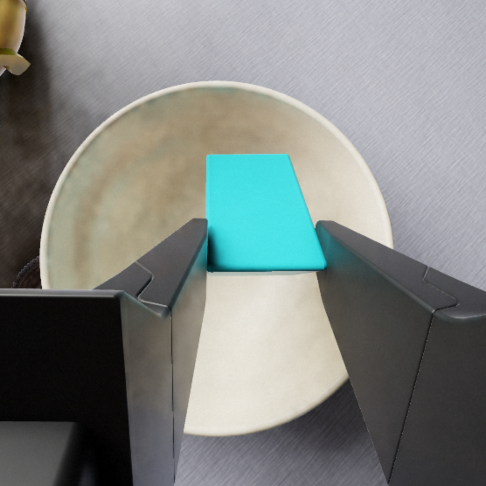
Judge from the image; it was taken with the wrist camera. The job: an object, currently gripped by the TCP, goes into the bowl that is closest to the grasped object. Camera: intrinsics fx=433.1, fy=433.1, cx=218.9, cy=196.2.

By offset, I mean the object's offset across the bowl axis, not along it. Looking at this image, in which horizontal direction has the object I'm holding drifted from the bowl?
To the right.
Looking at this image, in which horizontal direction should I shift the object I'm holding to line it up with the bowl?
To the left.
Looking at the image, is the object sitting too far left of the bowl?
No
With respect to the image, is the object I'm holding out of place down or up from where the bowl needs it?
up
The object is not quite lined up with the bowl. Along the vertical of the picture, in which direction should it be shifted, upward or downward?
Downward
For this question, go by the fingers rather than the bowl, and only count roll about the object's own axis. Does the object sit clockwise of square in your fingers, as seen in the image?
No
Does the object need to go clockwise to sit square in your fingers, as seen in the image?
Yes
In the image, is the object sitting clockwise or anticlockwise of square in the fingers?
anticlockwise
